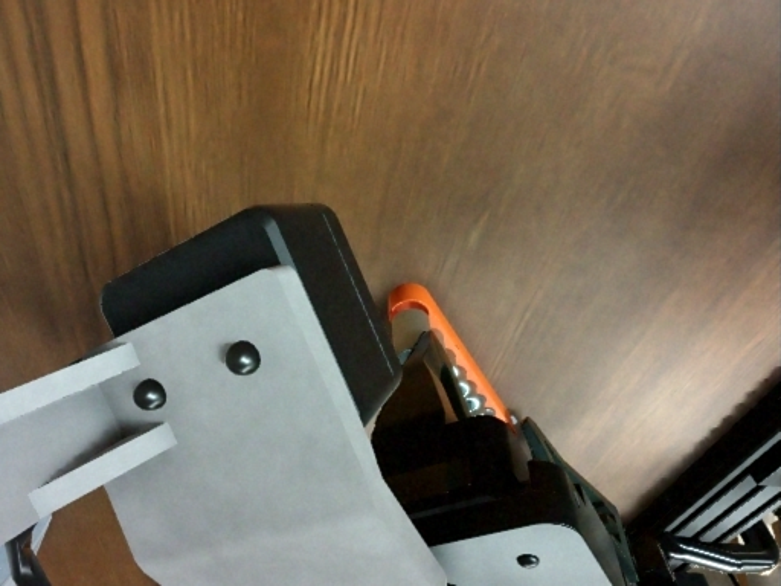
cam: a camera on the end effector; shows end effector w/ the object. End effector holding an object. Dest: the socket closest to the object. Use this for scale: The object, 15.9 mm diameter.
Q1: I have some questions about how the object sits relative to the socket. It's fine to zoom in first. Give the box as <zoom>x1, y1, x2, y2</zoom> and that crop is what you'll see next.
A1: <zoom>360, 240, 520, 400</zoom>
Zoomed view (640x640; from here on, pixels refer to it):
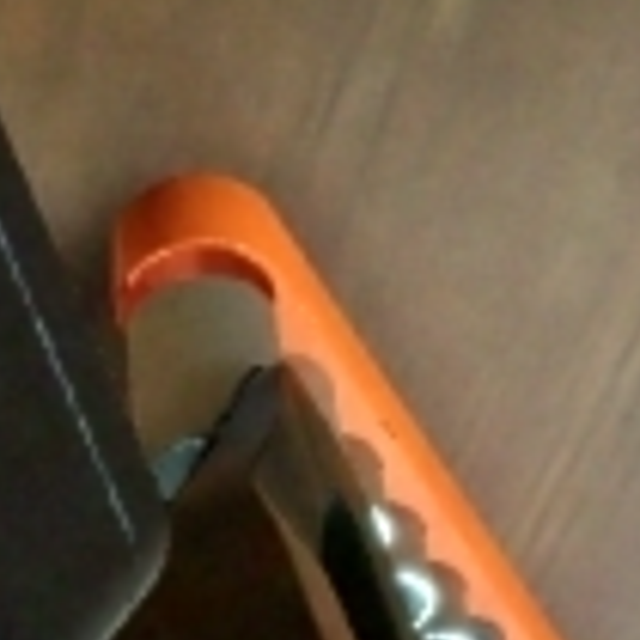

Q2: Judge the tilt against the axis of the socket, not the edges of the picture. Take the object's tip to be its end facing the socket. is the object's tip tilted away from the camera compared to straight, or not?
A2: no

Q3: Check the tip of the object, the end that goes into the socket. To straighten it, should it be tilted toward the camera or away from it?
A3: Away from it
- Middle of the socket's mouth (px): (200, 304)
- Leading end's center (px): (202, 322)
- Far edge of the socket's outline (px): (205, 358)
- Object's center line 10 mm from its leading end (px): (209, 396)
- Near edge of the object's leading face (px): (197, 272)
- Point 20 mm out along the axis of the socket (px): (212, 441)
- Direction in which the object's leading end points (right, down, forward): [-0.05, -0.72, 0.70]
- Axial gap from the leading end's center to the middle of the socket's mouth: 3 mm
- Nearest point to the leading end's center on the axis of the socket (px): (201, 322)
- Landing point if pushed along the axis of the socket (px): (200, 304)
